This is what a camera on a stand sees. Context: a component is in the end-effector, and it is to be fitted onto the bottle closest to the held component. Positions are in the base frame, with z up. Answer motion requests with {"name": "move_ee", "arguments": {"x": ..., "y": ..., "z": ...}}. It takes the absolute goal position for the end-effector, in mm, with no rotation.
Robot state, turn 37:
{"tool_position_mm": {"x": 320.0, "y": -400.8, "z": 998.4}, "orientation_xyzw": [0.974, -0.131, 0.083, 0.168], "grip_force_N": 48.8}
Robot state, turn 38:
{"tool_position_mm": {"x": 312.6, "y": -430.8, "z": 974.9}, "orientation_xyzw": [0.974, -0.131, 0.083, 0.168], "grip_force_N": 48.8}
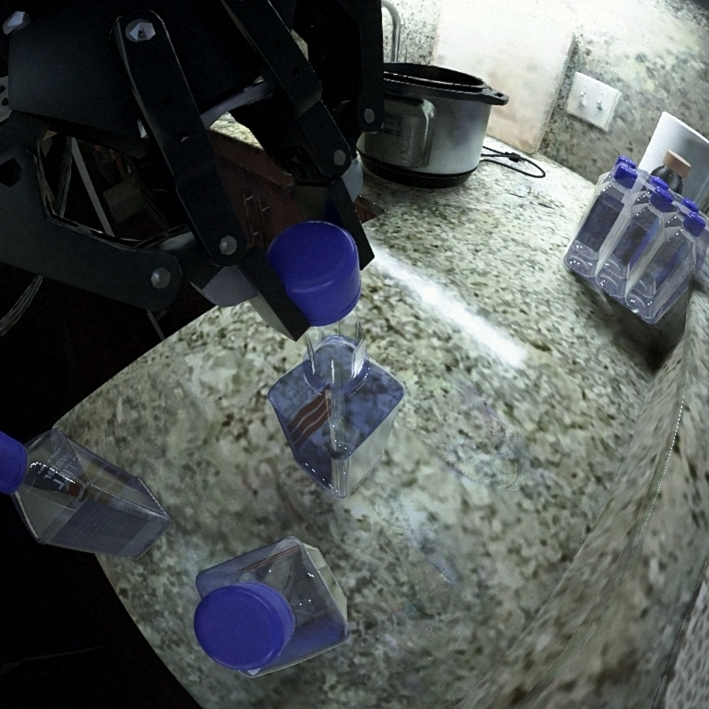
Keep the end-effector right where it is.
{"name": "move_ee", "arguments": {"x": 312.6, "y": -430.8, "z": 974.9}}
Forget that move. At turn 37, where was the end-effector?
{"x": 320.0, "y": -400.8, "z": 998.4}
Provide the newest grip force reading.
48.8 N
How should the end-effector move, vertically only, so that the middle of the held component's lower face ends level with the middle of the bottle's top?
{"name": "move_ee", "arguments": {"x": 312.6, "y": -430.8, "z": 948.9}}
